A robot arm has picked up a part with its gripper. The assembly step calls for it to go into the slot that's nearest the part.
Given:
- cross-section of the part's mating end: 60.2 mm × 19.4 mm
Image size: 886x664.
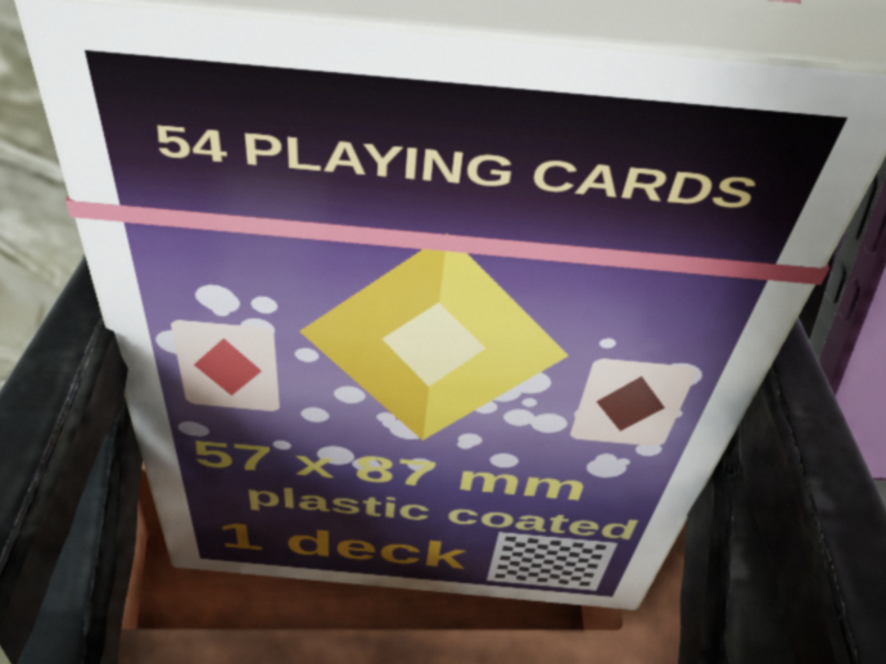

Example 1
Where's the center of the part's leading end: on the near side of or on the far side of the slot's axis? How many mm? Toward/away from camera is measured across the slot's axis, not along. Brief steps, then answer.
Leading end at (409, 522), slot at (366, 541)
Gap along the axis ≈ 1.1 mm
Pushed straight in, it lands at (409, 526)
Its miss has a component of 18.7 px to the far side
Scale that way ≈ 6.74 px/mm
Offset = 18.7 / 6.74 = 2.8 mm
Answer: far side, 2.8 mm
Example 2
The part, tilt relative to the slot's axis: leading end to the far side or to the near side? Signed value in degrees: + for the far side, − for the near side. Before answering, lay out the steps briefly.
If it were straight, the part would be seen about 28° from end-on
It's seen about 27° from end-on
Its rear end leans 28 - 27 = 1° to the near side, so its leading end points to the far side
Answer: 1
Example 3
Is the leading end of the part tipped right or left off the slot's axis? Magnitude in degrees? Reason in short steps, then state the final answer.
Leading end at (409, 522)
50 mm back along its center line: (436, 293)
If it were straight, that would be at (439, 283)
The difference has a component of 2.7 px left
At about 10.21 px/mm, that's 2.7 / 10.21 = 0.3 mm
Its rear end leans asin(0.3 / 50) = 0° that way
Answer: 0 deg
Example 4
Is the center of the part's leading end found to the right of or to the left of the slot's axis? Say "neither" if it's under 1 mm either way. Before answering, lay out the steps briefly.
Leading end at (409, 522), slot at (366, 541)
Gap along the axis ≈ 1.1 mm
Pushed straight in, it lands at (409, 526)
Its miss has a component of 41.1 px right
Scale that way ≈ 7.52 px/mm
Offset = 41.1 / 7.52 = 5.5 mm
Answer: right
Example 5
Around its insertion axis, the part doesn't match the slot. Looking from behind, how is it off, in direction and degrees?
Clockwise by 6°
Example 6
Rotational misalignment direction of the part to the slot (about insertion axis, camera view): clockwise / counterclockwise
clockwise
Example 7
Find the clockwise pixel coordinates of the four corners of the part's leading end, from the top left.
(197, 438), (633, 479), (638, 612), (170, 568)
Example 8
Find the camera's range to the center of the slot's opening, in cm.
15.8 cm
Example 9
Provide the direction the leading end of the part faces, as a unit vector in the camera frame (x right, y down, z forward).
[-0.04, 0.55, 0.83]
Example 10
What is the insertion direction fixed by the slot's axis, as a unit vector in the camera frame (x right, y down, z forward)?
[-0.05, 0.58, 0.82]
